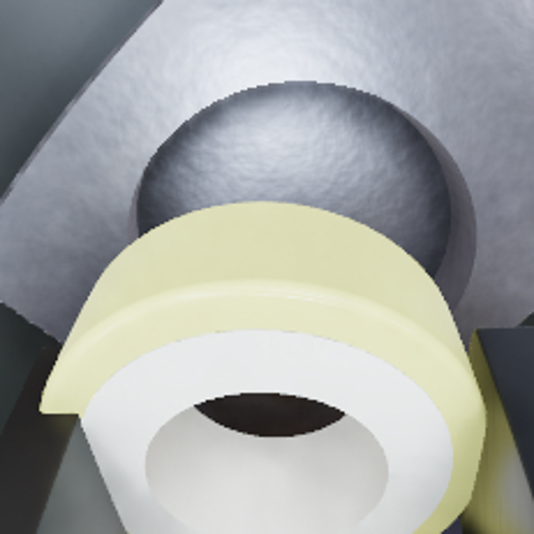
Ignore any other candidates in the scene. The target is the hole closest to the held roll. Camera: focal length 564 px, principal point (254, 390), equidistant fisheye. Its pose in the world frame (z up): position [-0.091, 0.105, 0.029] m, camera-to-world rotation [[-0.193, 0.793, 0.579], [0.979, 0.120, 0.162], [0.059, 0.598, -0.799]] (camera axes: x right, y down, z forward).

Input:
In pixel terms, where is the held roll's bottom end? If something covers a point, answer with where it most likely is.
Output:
(271, 369)
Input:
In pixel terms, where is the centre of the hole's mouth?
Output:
(309, 251)
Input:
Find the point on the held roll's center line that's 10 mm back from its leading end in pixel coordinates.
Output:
(273, 431)
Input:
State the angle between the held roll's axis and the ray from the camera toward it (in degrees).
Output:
37°
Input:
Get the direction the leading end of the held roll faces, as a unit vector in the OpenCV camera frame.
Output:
[0.01, -0.63, 0.77]
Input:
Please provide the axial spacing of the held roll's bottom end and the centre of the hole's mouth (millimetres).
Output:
12.8 mm
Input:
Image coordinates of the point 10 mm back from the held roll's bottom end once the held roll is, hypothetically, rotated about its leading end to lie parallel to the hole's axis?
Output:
(280, 427)
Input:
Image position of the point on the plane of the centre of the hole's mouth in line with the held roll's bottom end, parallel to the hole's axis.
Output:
(263, 314)
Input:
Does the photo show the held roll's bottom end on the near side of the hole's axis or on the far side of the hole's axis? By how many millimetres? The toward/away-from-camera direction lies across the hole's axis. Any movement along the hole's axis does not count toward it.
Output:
Far side, 7.1 mm
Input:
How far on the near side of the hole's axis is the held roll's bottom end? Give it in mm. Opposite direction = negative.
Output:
-7.1
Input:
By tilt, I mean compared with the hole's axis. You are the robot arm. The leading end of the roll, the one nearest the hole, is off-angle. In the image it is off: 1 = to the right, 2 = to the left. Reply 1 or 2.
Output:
1
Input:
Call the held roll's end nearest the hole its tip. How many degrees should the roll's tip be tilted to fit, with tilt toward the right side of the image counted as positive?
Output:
-4°
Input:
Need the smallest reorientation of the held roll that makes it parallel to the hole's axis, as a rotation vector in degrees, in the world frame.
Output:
[-3, -3, 0]
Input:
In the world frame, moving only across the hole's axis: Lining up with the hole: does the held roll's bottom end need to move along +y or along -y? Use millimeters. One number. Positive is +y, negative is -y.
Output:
+3.9
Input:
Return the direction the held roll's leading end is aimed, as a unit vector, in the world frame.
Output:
[-0.05, 0.06, -1.00]
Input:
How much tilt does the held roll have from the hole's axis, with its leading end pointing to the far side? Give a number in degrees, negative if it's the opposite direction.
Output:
-1
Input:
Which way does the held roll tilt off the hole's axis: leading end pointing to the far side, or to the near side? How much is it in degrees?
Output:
Near side, 1°
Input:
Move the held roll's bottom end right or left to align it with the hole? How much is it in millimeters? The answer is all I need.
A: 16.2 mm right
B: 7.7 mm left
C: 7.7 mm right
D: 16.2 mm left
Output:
C
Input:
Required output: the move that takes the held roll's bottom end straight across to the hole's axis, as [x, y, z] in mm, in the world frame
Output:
[-9.7, 3.9, 0.0]
